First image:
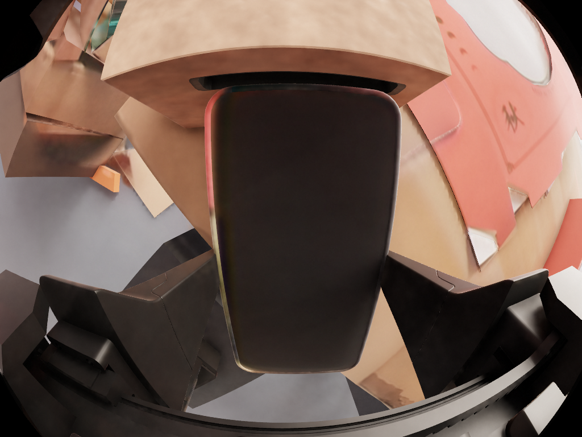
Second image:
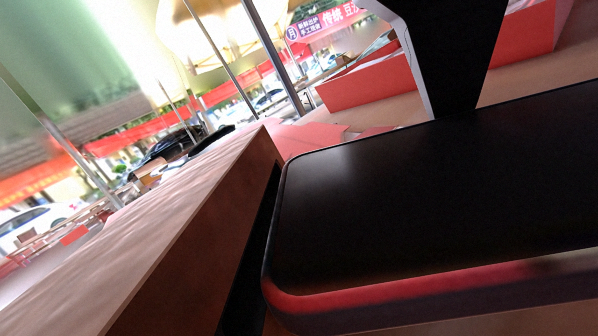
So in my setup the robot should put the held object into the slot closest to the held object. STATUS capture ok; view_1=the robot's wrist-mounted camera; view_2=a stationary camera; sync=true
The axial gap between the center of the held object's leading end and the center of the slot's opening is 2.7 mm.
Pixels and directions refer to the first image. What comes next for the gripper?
Tilt the held object's back end 11° toward the viewer, pivoting on its leading end. Move the held object 1.8 mm to the left. Then push it straight in.
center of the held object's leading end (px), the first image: [304, 85]
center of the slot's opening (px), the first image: [300, 79]
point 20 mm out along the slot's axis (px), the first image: [300, 125]
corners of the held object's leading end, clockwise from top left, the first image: [218, 85], [389, 90], [379, 95], [225, 91]
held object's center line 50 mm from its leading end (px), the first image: [303, 206]
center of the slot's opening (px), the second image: [269, 220]
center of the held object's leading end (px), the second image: [277, 214]
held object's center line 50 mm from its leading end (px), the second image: [427, 181]
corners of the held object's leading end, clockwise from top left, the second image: [281, 162], [288, 181], [269, 320], [252, 290]
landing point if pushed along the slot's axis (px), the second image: [270, 217]
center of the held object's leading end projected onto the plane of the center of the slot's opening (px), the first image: [304, 79]
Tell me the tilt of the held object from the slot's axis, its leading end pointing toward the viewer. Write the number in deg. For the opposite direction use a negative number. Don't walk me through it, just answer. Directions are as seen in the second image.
+5
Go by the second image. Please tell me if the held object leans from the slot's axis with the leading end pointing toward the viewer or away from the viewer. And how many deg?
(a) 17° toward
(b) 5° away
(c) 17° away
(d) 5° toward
d
